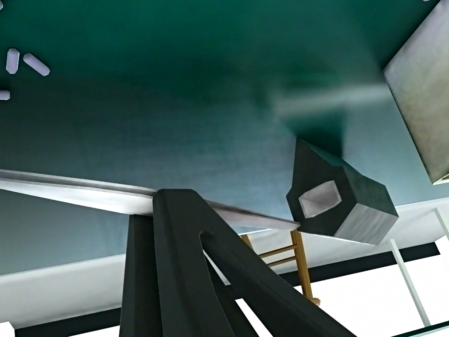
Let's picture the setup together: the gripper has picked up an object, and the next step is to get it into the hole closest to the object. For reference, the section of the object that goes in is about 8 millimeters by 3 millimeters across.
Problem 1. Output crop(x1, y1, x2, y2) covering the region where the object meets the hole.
crop(240, 140, 380, 280)
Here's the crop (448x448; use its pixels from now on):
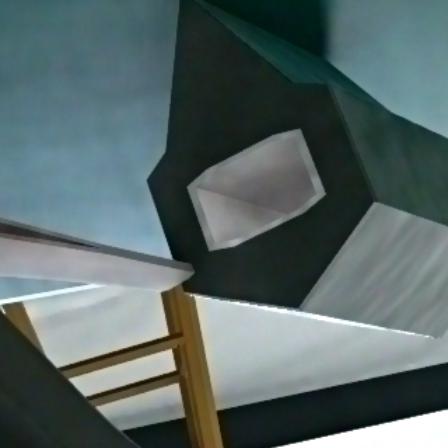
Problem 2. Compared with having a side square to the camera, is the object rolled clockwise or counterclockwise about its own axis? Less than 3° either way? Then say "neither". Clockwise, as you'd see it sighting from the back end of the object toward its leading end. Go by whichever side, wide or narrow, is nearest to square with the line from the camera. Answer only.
counterclockwise
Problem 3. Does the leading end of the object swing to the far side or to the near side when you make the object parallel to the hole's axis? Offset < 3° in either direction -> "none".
far side
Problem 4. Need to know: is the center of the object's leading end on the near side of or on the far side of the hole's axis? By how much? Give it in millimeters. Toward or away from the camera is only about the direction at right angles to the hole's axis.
far side, 7.0 mm
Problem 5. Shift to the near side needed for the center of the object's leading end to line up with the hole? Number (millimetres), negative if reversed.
7.0
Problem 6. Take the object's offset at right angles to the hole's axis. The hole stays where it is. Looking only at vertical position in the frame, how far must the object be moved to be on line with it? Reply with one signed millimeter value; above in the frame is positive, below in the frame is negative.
+11.9 mm
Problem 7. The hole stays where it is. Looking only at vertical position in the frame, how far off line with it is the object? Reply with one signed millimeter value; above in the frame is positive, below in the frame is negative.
-11.9 mm
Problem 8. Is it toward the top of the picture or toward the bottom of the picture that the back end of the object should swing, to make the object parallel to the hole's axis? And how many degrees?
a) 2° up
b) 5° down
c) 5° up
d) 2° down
a
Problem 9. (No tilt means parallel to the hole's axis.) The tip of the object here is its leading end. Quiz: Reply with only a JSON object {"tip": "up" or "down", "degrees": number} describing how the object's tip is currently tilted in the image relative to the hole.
{"tip": "up", "degrees": 2}
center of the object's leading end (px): (176, 278)
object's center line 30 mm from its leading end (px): (4, 250)
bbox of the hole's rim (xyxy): [193, 131, 318, 248]
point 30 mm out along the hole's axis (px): (112, 146)
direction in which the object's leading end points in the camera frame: [0.69, 0.18, 0.70]
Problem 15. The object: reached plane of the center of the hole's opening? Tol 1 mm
yes
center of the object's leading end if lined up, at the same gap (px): (252, 190)
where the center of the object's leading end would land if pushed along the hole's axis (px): (177, 278)
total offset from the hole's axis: 13.8 mm
